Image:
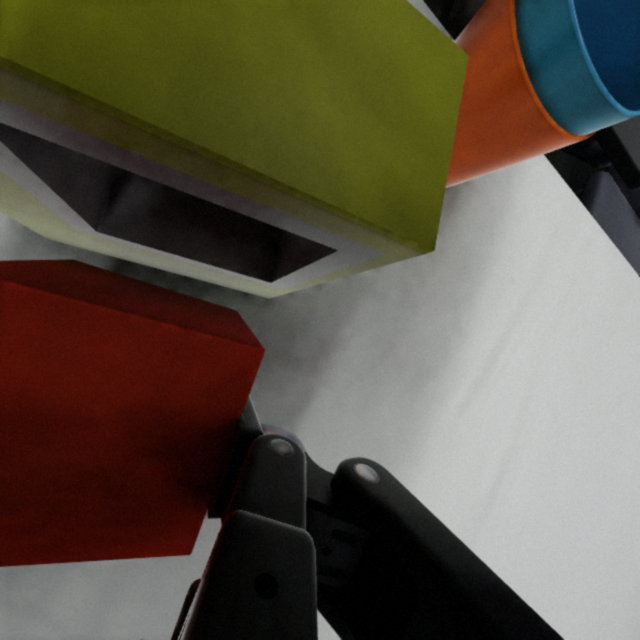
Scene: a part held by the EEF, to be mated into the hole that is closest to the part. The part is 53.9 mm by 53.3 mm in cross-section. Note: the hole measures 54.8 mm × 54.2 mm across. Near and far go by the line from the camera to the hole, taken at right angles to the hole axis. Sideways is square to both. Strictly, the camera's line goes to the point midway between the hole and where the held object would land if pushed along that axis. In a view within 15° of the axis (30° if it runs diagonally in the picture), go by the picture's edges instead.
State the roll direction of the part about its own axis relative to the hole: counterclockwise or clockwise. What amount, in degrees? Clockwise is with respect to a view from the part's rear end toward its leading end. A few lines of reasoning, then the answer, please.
Across its leading end, its midline runs from [26, 259] to [248, 324]
Matched to the hole, that would run from [28, 259] to [248, 325]
So it's rolled about 2° clockwise
=> Clockwise, 2°
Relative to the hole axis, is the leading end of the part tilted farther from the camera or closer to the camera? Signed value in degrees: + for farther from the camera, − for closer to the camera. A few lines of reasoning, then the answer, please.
If it were straight, the part would be seen about 87° from end-on
It's seen about 99° from end-on
Its rear end leans 99 - 87 = 12° farther from the camera, so its leading end points closer to the camera
=> -12
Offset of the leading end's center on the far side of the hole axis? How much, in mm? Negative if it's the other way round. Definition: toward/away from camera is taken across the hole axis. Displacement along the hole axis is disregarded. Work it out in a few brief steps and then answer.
Leading end at [153, 297], hole at [194, 239]
Gap along the axis ≈ 16.0 mm
Pushed straight in, it lands at [168, 242]
Its miss has a component of 10.8 px farther from the camera
Scale that way ≈ 0.88 px/mm
Offset = 10.8 / 0.88 = 12.3 mm
=> +12.3
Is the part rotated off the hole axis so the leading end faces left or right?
Right
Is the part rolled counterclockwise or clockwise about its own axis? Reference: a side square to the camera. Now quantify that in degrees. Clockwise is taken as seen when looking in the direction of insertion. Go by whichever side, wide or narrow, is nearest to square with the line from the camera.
Counterclockwise, 5°
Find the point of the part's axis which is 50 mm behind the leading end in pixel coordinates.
[98, 461]
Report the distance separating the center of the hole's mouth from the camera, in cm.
8.1 cm
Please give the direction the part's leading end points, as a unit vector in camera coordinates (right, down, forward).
[0.35, -0.94, -0.06]
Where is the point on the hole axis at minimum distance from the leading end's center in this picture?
[178, 300]
